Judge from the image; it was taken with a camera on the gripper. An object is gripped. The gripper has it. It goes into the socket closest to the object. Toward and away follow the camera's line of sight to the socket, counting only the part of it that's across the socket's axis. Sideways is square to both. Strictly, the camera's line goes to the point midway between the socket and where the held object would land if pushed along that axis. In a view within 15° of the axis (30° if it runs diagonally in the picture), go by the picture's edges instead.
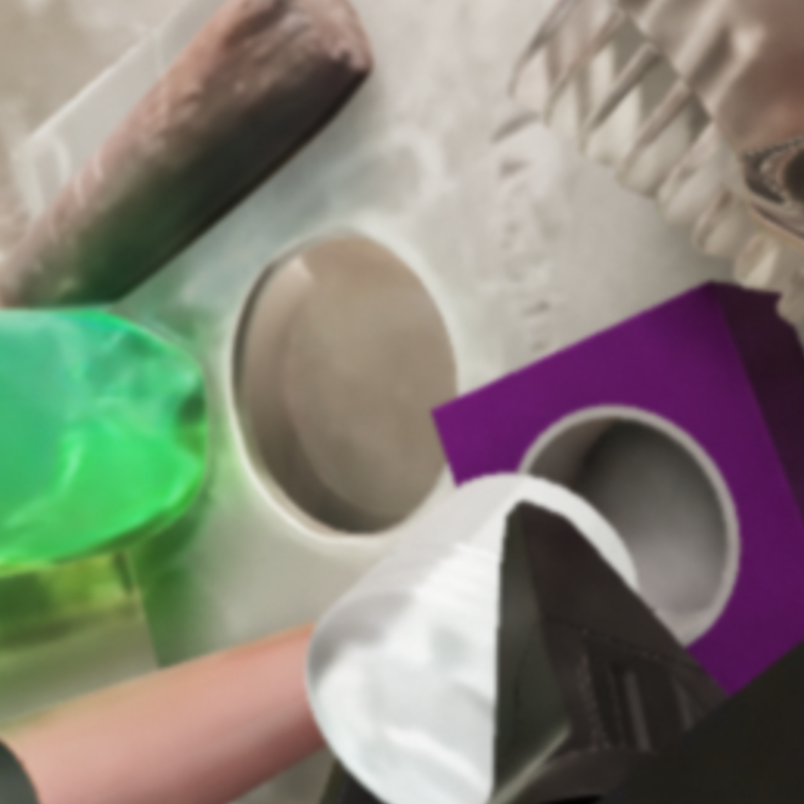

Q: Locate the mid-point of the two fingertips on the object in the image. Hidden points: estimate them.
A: [463, 603]

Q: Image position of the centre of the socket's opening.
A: [615, 532]

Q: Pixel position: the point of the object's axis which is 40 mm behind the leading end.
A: [433, 710]

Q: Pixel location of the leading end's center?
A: [527, 578]

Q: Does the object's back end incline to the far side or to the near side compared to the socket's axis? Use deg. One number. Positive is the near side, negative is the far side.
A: 1

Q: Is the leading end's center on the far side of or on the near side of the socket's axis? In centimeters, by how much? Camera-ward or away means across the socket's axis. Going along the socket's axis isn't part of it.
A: far side, 1.44 cm

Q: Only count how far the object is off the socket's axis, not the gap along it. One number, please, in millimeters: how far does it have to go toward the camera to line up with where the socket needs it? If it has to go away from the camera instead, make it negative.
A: +14.4 mm

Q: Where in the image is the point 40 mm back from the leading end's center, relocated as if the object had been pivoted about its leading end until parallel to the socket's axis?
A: [391, 638]

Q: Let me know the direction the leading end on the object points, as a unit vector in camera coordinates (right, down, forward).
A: [0.36, -0.33, 0.88]

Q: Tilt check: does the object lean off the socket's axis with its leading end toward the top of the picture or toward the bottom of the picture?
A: up

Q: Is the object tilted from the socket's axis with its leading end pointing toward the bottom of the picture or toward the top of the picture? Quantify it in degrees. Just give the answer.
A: up, 18°

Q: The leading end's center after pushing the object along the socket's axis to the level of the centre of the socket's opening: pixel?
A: [561, 562]
